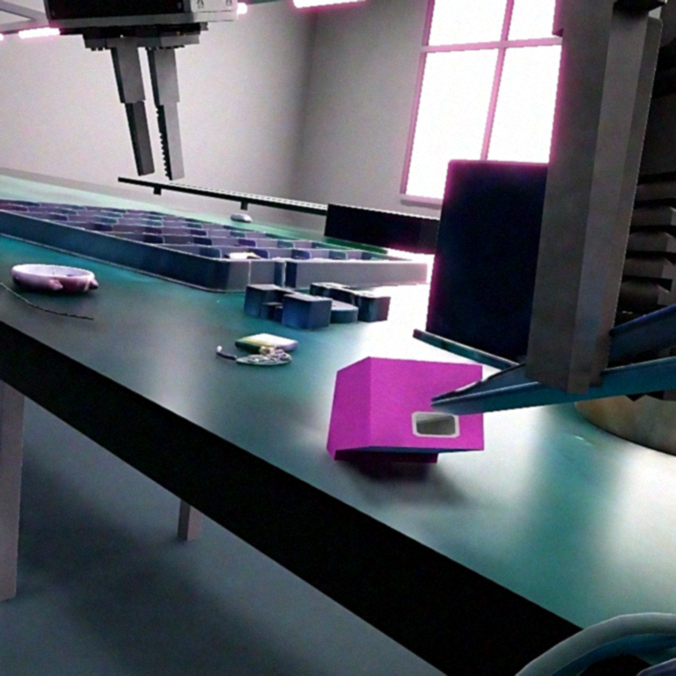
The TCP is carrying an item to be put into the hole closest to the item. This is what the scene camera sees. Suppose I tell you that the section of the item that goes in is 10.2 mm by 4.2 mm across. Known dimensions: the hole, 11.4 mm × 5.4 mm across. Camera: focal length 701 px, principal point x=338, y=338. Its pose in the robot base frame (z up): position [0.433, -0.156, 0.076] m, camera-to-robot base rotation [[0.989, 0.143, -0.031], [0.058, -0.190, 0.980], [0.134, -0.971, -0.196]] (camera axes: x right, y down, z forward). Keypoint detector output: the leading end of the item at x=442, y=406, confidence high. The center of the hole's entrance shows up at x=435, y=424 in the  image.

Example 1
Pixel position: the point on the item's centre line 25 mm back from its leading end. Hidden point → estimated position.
x=493, y=394
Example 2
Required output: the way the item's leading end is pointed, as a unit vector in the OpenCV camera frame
[-0.29, 0.19, 0.94]
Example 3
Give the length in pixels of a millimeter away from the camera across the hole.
3.4
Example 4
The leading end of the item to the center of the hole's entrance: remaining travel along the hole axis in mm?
14.7 mm
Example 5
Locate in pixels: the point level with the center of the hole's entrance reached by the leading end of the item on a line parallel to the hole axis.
x=418, y=411
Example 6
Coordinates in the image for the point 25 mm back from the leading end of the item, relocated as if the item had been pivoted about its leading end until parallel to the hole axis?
x=494, y=395
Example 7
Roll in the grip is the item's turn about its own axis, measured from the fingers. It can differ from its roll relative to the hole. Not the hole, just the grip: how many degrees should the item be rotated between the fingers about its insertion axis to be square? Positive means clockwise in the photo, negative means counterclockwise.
-9°
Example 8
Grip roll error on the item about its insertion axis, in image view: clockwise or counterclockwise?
clockwise
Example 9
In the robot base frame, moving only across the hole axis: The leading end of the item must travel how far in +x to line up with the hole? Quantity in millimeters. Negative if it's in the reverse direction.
+5.1
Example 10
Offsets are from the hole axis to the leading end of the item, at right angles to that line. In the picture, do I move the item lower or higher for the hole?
Move it lower in the picture.
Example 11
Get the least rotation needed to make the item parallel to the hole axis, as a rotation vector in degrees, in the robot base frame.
[0, 0, 1]
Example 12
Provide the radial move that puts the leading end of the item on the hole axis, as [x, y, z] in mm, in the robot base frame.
[5.1, 0.4, -2.9]
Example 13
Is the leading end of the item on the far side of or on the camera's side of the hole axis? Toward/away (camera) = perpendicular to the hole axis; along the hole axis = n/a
Camera's side
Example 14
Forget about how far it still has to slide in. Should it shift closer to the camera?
No
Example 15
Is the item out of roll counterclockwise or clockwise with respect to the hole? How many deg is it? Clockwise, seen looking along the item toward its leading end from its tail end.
10° clockwise
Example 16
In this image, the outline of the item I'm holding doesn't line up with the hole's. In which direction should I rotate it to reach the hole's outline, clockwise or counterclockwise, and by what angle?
Counterclockwise, 10°.
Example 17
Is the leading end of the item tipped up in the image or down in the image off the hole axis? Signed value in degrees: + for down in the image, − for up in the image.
+1
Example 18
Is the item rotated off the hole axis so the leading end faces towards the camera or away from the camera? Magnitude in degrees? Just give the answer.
0°
